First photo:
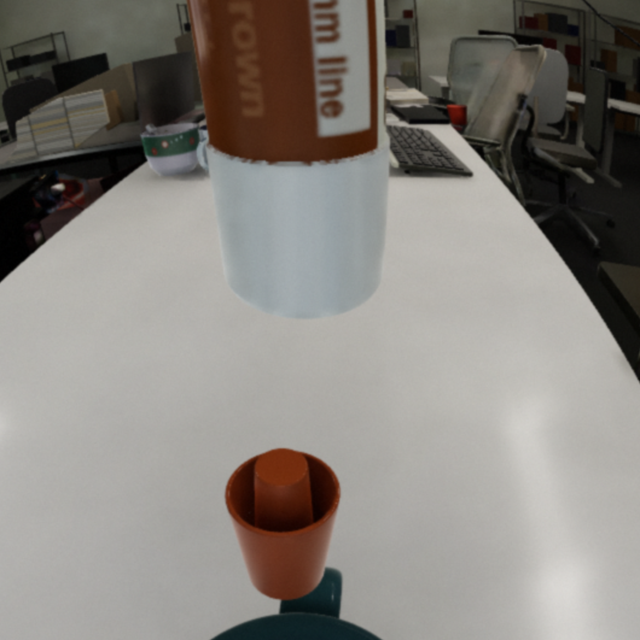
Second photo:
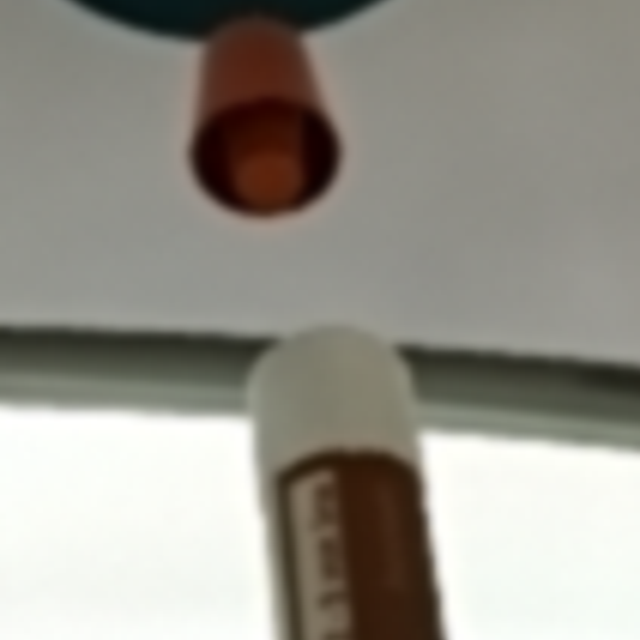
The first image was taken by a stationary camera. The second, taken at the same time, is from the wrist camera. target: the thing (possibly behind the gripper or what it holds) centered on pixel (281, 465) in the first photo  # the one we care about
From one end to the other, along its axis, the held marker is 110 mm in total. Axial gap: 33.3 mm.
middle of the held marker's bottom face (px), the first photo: [303, 274]
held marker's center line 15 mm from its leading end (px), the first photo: [298, 149]
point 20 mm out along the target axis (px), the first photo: [274, 358]
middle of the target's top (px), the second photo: [268, 182]
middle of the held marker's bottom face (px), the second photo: [327, 378]
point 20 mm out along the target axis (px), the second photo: [280, 282]
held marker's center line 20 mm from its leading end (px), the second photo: [347, 525]
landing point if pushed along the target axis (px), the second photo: [303, 201]
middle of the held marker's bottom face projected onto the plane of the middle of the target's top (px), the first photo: [309, 479]
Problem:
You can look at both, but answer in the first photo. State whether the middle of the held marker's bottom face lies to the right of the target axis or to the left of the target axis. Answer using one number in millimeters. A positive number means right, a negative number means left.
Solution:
4.2
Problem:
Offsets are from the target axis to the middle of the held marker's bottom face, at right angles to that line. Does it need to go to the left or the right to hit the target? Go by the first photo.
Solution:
left
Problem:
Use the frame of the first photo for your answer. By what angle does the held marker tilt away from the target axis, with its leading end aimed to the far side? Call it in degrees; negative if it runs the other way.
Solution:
7.8
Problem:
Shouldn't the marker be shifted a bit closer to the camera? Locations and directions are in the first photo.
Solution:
No
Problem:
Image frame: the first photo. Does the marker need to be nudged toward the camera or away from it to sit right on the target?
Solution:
Away from it
